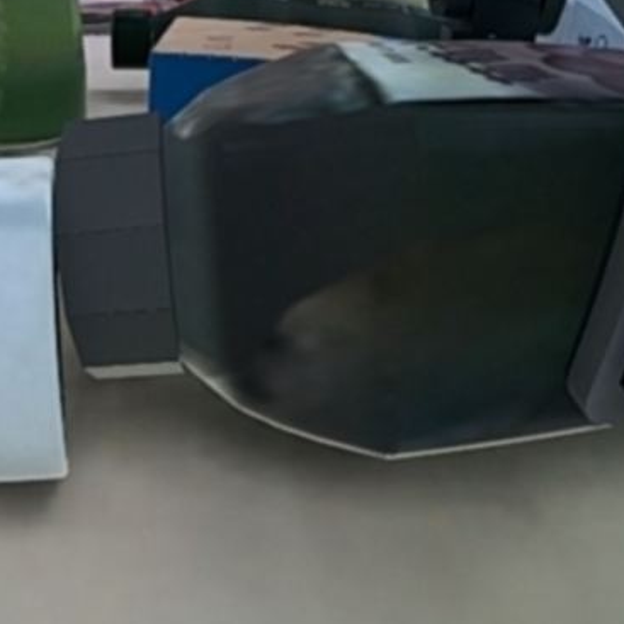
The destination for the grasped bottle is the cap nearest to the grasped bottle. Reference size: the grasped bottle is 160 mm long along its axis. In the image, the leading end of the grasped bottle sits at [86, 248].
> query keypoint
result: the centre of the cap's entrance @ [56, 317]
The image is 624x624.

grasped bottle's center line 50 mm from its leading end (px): [430, 220]
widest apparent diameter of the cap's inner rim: 289 px
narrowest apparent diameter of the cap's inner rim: 9 px
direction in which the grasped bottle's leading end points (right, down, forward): [-0.99, 0.08, 0.05]
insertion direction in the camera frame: [-0.98, 0.05, -0.17]
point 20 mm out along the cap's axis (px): [202, 309]
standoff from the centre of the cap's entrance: 5 mm
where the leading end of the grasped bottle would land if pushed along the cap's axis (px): [54, 249]
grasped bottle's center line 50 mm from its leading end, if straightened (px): [402, 240]
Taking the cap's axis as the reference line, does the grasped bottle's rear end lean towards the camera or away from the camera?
towards
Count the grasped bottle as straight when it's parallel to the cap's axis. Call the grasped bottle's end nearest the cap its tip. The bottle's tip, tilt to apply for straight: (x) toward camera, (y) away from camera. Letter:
x
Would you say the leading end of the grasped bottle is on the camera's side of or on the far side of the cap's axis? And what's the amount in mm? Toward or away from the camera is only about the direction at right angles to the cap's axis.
Can't tell exactly from this view: somewhere between 3 mm to the camera's side and 13 mm to the far side. I'd look again from closer, or from another side.
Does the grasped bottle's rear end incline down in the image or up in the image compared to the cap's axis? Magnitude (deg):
up, 3°
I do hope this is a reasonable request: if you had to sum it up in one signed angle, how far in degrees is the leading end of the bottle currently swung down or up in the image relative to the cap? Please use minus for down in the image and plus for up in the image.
-3°
